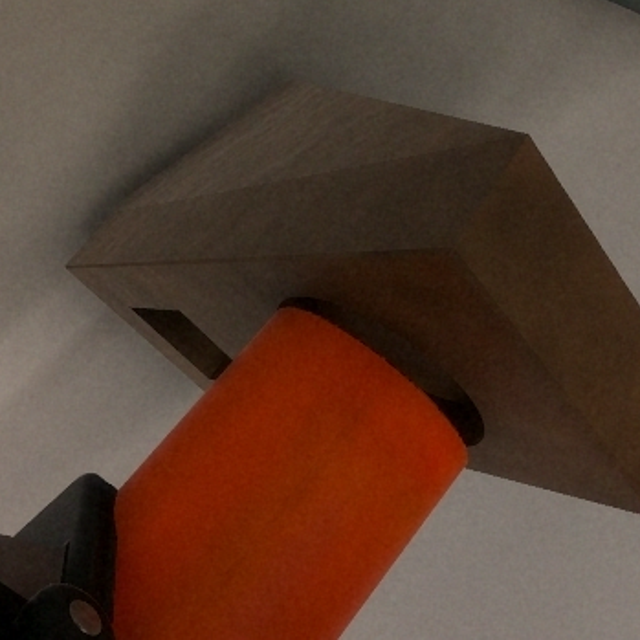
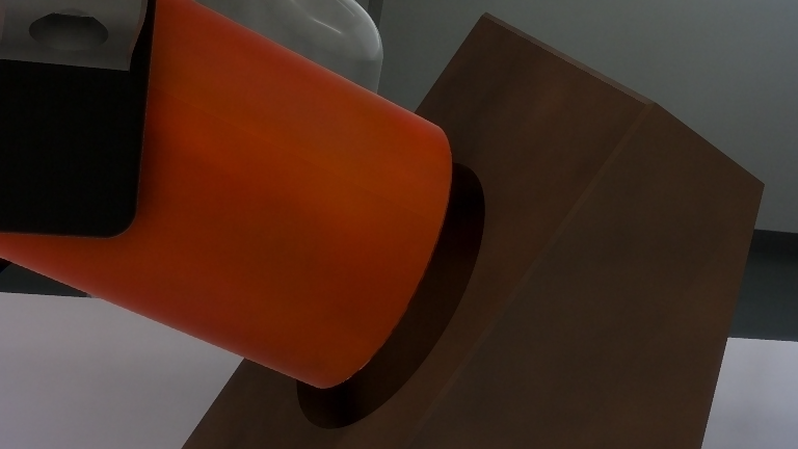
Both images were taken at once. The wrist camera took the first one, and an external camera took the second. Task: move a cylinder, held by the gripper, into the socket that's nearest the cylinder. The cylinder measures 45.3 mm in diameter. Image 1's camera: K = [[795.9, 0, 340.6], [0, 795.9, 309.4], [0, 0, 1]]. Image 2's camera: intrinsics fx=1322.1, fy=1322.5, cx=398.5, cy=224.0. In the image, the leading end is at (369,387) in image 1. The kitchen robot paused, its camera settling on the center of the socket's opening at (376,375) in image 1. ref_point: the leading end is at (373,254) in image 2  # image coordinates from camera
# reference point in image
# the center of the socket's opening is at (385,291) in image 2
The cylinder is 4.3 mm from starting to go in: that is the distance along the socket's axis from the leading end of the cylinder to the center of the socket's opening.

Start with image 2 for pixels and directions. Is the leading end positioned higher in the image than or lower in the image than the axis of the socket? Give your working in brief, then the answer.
Leading end at (373,254), socket at (385,291)
Gap along the axis ≈ 4.3 mm
Pushed straight in, it lands at (394,267)
Its miss has a component of 25.7 px up in the image
Scale that way ≈ 6.3 px/mm
Offset = 25.7 / 6.3 = 4.1 mm
Final answer: Higher
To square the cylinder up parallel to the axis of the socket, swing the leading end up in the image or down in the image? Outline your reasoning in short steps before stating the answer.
Leading end at (373,254)
30 mm back along its center line: (203,176)
If it were straight, that would be at (215,158)
The difference has a component of 21.1 px down in the image
At about 6.7 px/mm, that's 21.1 / 6.7 = 3.1 mm
Its rear end leans asin(3.1 / 30) = 6° that way, so its leading end points up in the image
Final answer: Down
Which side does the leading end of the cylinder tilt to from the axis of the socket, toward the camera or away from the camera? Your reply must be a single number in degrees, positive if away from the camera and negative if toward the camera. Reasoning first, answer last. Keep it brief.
If it were straight, the cylinder would be seen about 66° from end-on
It's seen about 69° from end-on
Its rear end leans 69 - 66 = 3° away from the camera, so its leading end points toward the camera
Final answer: -3
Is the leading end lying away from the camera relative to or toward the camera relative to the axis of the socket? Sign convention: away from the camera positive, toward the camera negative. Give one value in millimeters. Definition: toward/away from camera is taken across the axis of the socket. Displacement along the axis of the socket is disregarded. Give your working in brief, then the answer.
Image 2: leading end at (373,254), socket at (385,291)
Image 1: leading end at (369,387), socket at (376,375)
Let g be the gap along the axis, d the offset away from image 2's camera, and s the offset downward in image 2
s ≈ -4.1 mm
In image 2 it looks 4.6 mm out along the axis: 0.91 g + 0.42 d = 4.6
In image 1 it looks 0.2 mm across the axis (right is positive): -0.9 d - 0.43 s = 0.2
Solving: g = 4.3 mm, d = 1.7 mm
Final answer: 1.7
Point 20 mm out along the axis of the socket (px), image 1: (320,460)
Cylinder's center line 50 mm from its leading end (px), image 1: (190,609)
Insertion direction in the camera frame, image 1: [0.54, -0.76, 0.37]
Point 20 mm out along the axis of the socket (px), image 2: (283,230)
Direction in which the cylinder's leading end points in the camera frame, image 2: [0.84, 0.40, 0.36]
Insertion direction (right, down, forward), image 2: [0.77, 0.48, 0.41]
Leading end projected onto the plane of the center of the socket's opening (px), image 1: (381,369)
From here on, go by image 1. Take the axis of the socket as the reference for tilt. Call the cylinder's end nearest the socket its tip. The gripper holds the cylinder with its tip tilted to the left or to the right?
The tip is tilted to the right.
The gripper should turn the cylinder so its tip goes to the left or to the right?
So the tip goes to the left.
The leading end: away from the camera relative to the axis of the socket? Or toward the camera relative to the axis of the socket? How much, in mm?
Toward, 4.4 mm
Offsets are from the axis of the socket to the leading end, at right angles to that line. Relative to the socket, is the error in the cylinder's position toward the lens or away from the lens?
Toward the lens
